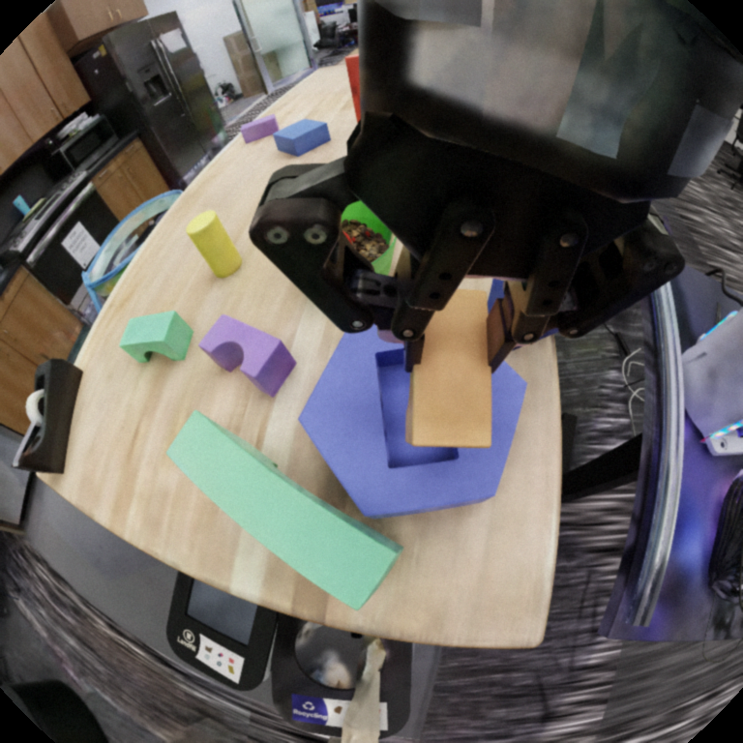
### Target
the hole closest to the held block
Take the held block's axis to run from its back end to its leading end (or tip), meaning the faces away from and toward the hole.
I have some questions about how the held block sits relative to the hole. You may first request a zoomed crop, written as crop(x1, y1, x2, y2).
crop(330, 260, 590, 520)
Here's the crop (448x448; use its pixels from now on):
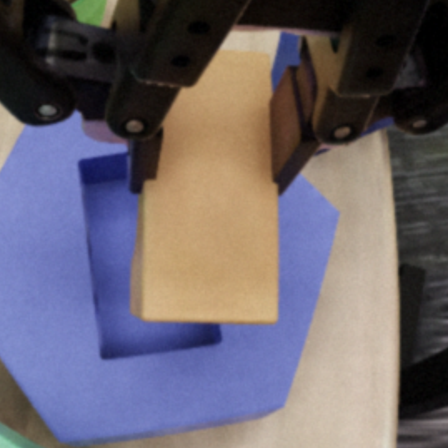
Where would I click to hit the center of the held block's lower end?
[187, 201]
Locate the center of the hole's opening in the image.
[145, 245]
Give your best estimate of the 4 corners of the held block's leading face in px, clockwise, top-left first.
[131, 89], [238, 93], [241, 315], [129, 316]
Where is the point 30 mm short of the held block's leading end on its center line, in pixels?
[205, 188]
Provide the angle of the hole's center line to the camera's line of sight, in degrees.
22°
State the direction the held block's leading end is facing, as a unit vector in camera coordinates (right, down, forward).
[0.02, 0.14, 0.99]
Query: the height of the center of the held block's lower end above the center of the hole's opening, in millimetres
25.7 mm
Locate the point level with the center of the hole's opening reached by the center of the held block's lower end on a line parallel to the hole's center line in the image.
[184, 231]
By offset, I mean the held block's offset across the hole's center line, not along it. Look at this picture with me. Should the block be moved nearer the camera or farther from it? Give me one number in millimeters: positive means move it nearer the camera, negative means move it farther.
+5.7 mm
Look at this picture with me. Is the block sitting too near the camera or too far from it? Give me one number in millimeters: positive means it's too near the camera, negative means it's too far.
-5.7 mm
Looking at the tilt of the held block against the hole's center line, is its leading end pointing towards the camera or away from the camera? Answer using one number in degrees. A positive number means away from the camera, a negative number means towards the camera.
19
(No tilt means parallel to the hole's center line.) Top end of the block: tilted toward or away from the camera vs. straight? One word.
toward
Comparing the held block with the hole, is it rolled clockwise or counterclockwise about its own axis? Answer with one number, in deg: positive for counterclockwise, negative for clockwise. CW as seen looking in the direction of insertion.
-9
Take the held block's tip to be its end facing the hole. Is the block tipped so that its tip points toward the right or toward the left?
Its tip points toward the left.
